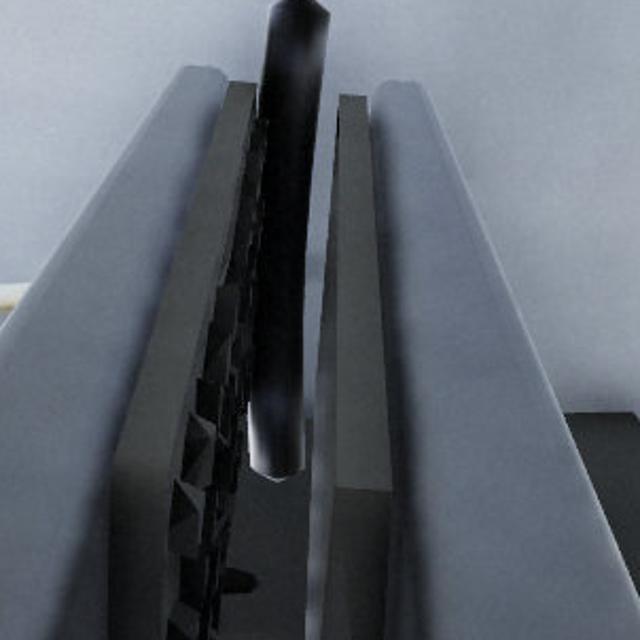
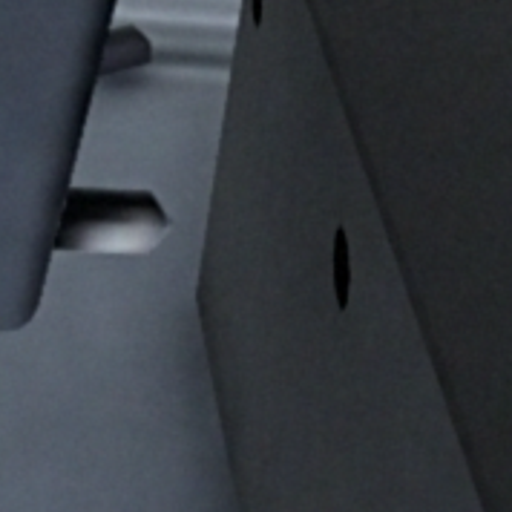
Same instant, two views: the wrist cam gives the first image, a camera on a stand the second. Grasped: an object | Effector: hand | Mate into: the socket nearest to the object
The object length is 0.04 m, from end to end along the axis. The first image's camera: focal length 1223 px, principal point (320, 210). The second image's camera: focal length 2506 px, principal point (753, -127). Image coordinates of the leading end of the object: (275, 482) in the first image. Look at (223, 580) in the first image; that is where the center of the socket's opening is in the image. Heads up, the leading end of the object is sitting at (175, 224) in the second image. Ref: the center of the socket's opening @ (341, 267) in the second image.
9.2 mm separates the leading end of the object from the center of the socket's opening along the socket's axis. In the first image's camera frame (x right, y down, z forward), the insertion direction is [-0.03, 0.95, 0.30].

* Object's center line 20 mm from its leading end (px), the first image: (286, 252)
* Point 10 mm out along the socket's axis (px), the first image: (225, 473)
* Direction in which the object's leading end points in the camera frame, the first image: [-0.05, 0.94, 0.34]
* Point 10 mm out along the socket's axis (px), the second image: (167, 261)
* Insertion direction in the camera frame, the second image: [0.93, 0.09, 0.35]
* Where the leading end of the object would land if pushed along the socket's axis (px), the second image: (331, 231)
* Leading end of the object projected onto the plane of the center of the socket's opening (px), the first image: (273, 579)

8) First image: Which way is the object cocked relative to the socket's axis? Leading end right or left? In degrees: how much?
1° left

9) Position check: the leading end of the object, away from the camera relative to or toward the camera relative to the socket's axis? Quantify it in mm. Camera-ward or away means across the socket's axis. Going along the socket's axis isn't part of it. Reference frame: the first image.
0.1 mm away

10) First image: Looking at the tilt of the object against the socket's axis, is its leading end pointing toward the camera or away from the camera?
Away
